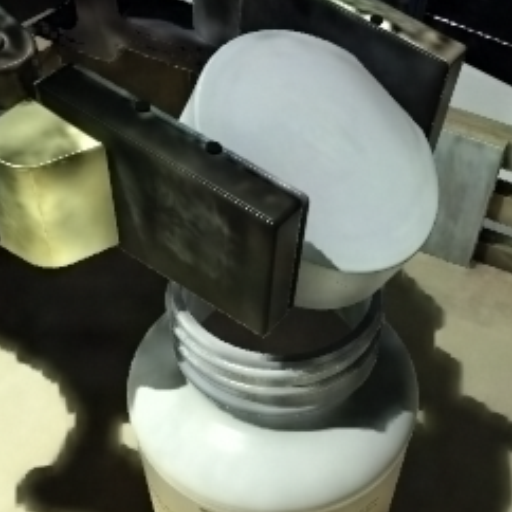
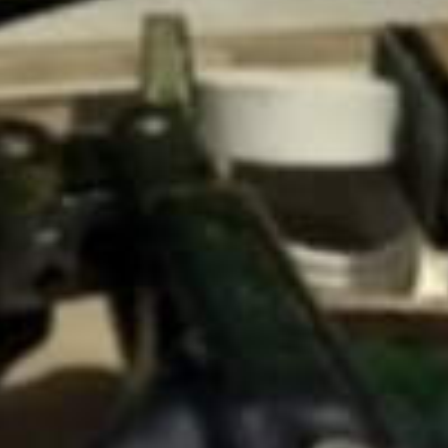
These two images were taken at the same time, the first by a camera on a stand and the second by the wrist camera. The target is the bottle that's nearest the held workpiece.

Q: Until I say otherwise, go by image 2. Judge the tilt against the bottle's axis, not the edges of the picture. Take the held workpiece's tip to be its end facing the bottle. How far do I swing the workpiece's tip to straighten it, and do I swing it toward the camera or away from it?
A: 27°, away from the camera

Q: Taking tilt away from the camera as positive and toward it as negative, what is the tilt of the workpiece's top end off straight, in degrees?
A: +27°

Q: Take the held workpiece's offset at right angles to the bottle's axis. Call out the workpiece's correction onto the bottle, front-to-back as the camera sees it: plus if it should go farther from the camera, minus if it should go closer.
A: +4.9 mm

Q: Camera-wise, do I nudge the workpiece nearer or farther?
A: farther

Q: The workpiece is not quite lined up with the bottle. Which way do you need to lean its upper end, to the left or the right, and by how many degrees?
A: To the right, 6°

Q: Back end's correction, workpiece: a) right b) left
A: a

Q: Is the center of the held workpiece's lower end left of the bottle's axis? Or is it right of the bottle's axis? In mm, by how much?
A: 7.2 mm left

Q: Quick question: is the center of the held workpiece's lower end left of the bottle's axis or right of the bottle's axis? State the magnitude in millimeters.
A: 7.2 mm left

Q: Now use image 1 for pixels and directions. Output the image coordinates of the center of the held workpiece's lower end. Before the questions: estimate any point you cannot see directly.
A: [294, 193]

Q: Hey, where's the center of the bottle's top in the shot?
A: [279, 282]

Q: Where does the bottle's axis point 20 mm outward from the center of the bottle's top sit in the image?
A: [282, 177]

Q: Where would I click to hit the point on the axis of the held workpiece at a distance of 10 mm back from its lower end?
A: [322, 154]

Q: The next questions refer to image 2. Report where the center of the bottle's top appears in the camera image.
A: [321, 189]

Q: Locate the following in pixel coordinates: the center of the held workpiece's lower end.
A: [284, 146]

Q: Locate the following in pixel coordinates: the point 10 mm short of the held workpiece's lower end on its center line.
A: [284, 86]

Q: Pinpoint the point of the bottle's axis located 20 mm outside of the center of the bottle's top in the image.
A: [331, 93]

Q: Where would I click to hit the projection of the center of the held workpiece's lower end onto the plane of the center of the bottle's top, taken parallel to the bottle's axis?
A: [279, 199]

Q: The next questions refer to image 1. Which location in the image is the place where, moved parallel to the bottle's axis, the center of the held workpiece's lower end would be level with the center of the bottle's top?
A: [292, 248]

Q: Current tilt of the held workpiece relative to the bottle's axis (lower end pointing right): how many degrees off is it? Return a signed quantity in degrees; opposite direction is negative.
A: -23

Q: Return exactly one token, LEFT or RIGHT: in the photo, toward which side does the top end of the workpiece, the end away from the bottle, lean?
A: RIGHT

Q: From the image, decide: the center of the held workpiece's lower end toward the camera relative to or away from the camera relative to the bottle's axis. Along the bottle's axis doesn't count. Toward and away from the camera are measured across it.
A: away

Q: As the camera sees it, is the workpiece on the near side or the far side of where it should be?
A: the far side
